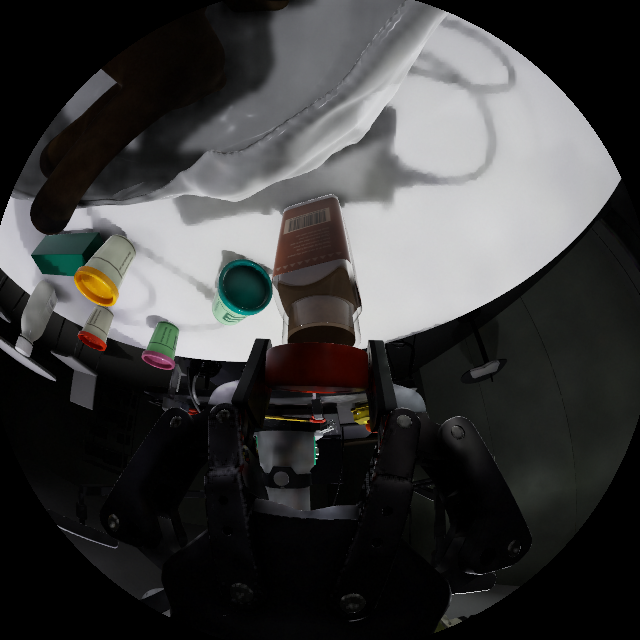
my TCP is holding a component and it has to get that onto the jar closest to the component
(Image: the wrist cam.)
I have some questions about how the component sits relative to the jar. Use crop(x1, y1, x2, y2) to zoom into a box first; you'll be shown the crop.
crop(220, 280, 370, 430)
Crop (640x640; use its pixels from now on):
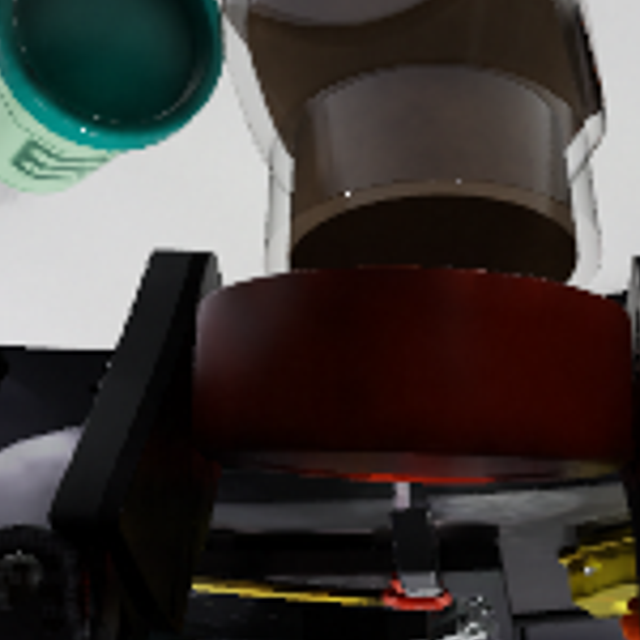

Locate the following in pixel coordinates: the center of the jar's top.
[432, 272]

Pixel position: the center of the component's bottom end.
[414, 323]

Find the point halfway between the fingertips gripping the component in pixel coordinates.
[422, 298]

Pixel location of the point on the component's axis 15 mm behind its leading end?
[409, 468]

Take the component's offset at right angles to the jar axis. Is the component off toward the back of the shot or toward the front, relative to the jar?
Toward the front

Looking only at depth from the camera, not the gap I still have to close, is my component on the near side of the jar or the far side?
It's on the near side.

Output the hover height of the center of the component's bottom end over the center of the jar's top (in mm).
9 mm

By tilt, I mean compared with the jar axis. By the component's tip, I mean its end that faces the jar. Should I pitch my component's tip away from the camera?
Yes.

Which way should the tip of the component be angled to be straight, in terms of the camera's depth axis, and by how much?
Away from the camera, 12°

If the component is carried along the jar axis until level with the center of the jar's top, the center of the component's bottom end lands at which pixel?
[411, 248]

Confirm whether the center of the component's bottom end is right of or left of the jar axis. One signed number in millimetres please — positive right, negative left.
-2

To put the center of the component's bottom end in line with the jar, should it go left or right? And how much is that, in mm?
Right, 2 mm

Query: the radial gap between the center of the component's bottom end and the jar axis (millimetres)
6 mm
